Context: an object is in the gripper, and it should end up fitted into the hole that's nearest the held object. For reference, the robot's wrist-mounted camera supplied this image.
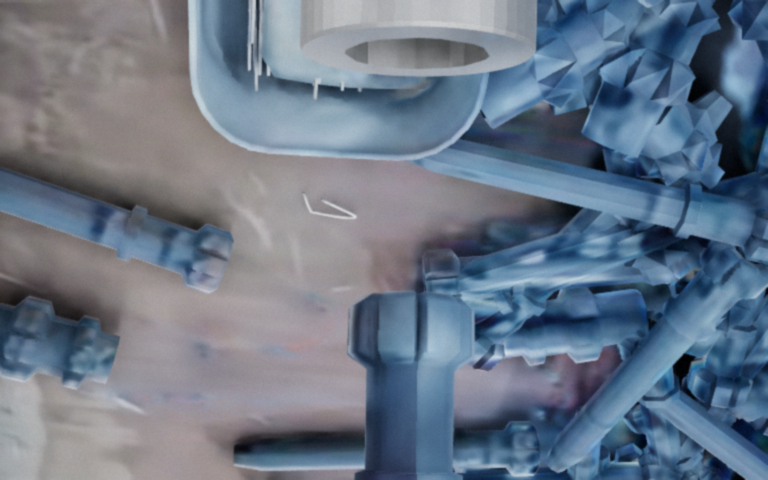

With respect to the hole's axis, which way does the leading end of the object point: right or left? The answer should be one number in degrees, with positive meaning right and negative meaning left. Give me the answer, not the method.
0
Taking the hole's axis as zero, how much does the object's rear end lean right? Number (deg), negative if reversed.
0
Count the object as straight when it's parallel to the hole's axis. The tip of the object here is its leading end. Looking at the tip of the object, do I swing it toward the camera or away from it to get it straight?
Toward
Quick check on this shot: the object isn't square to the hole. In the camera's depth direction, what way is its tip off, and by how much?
Away from the camera, 15°
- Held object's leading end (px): (412,300)
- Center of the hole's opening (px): (417,54)
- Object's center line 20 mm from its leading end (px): (408,443)
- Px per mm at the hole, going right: 7.0
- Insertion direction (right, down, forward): [0.02, -1.00, -0.01]
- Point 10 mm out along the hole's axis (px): (415,124)
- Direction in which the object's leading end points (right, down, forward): [0.03, -0.97, 0.25]
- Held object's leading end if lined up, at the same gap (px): (412,300)
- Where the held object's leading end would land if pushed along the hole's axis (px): (416,54)
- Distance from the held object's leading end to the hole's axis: 0.3 mm
